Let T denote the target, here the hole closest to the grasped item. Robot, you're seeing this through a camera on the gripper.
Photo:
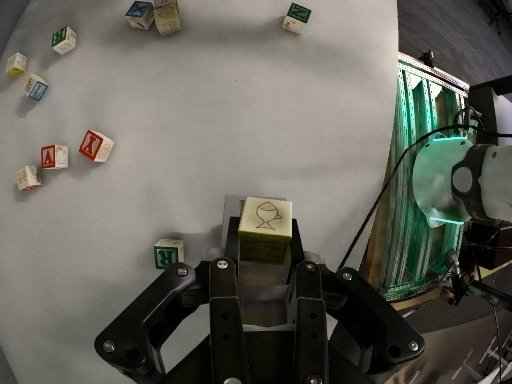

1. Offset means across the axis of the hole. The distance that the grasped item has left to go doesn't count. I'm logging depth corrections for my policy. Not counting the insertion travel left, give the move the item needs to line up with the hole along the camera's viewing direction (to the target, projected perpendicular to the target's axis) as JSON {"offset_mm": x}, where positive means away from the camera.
{"offset_mm": 8.8}
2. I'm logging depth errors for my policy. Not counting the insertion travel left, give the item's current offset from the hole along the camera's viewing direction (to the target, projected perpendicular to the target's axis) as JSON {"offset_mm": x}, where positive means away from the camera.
{"offset_mm": -8.8}
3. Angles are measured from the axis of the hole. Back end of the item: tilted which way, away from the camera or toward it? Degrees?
Toward the camera, 8°
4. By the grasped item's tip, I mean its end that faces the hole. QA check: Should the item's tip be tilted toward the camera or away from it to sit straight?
The tip should be tilted 8° toward the camera.
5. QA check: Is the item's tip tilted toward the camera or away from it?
The tip is tilted 8° away from the camera.
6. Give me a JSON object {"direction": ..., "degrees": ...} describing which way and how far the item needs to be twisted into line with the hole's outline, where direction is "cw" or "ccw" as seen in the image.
{"direction": "ccw", "degrees": 9}
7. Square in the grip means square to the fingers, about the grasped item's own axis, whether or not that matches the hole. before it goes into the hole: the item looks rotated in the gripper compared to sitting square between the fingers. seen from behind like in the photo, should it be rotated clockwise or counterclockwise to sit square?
counterclockwise
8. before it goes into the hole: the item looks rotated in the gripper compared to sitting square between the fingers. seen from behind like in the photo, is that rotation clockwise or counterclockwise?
clockwise
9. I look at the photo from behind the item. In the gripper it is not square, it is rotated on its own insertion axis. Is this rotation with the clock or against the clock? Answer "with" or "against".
with
